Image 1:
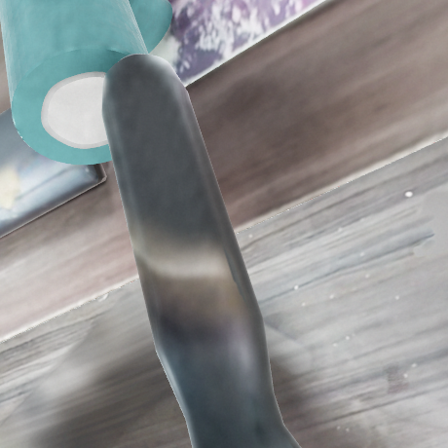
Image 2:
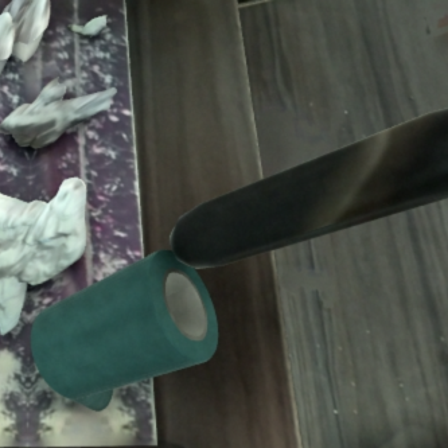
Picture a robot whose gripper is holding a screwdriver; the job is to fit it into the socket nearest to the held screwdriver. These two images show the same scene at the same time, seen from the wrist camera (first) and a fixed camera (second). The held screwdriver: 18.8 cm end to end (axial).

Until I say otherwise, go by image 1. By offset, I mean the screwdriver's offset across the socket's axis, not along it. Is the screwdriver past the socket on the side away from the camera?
No

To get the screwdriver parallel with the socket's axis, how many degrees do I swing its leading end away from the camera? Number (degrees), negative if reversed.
8

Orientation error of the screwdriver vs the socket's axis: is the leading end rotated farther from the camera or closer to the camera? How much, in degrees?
8 degrees closer
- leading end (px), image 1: (134, 66)
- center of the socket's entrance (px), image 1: (90, 112)
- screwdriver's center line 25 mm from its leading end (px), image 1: (159, 155)
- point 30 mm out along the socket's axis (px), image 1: (113, 205)
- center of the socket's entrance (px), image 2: (185, 303)
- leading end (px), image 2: (174, 247)
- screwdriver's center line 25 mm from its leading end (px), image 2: (258, 218)
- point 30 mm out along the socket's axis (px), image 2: (285, 264)
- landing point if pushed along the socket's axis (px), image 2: (167, 251)
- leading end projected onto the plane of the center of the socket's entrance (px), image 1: (132, 59)
